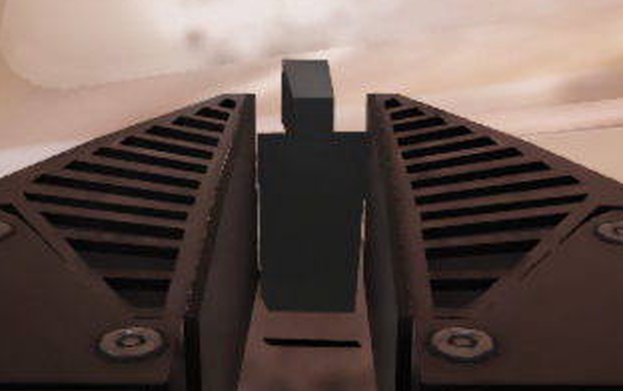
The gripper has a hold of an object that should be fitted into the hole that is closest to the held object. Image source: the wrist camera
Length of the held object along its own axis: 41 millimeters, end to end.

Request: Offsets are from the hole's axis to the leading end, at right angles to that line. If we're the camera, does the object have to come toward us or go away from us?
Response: away from us

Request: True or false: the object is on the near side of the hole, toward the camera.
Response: True

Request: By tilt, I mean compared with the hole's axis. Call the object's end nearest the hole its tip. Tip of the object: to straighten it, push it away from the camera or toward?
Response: Toward

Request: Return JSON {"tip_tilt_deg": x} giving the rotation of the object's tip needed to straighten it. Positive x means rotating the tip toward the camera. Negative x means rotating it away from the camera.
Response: {"tip_tilt_deg": 13}
